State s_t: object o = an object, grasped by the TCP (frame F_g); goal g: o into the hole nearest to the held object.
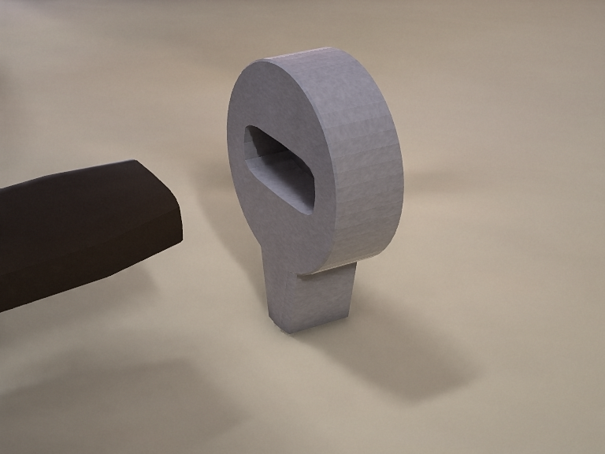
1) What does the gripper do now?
Tilt the object's tail end 5° toward the top of the picture, pivoting on its leading end. Move the object 0.6 mm toward the top of the picture. Then guide it straight in.
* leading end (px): (157, 199)
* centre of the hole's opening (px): (278, 168)
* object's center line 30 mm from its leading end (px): (38, 238)
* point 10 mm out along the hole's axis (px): (242, 177)
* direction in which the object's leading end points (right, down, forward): [0.84, -0.30, 0.45]
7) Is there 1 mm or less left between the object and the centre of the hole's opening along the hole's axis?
no
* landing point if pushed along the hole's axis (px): (278, 171)
